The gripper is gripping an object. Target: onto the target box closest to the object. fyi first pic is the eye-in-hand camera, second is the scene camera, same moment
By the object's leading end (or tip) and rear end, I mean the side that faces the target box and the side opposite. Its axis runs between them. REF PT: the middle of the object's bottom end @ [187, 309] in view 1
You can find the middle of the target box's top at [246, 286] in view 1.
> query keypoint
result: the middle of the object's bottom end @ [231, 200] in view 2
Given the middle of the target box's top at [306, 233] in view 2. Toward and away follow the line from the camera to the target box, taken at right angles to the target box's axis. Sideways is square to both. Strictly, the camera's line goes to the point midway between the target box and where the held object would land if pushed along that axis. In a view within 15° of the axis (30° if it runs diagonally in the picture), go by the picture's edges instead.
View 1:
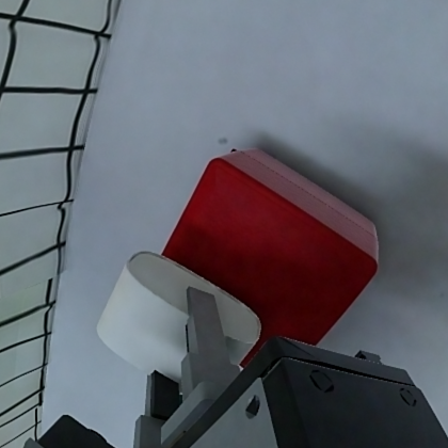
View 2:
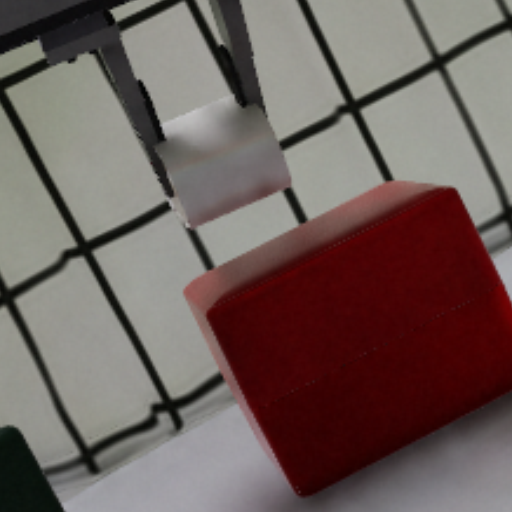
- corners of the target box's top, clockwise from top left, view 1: [215, 176], [359, 272], [268, 378], [152, 293]
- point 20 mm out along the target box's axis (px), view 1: [233, 302]
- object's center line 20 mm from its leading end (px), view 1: [175, 329]
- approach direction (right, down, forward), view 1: [0.48, -0.19, 0.85]
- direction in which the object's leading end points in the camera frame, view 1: [0.32, -0.22, 0.92]
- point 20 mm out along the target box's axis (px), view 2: [283, 186]
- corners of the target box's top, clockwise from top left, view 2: [197, 274], [381, 181], [428, 187], [219, 293]
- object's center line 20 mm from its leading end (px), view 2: [212, 153]
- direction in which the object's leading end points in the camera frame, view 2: [0.34, 0.87, 0.35]
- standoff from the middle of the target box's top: 22.5 mm
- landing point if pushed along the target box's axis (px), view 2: [256, 252]
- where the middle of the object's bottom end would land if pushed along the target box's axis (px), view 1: [204, 292]

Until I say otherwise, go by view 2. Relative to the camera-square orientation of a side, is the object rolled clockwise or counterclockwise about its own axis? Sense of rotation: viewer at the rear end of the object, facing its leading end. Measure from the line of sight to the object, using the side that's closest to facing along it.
counterclockwise

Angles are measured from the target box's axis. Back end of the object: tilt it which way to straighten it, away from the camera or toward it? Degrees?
Away from the camera, 9.1°

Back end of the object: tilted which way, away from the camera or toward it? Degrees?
Toward the camera, 9.1°

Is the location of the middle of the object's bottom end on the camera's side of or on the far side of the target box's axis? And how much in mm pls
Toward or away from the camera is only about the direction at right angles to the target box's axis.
15.6 mm to the far side

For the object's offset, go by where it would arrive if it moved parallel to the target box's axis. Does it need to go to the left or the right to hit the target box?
right

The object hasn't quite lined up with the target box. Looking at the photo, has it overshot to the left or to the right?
It has overshot to the left.

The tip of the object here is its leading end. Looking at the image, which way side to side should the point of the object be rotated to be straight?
Right

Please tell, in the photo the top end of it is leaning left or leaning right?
right

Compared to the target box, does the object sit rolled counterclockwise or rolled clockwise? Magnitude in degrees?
0.3° counterclockwise

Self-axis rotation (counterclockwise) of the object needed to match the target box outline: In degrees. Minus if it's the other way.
-0.3
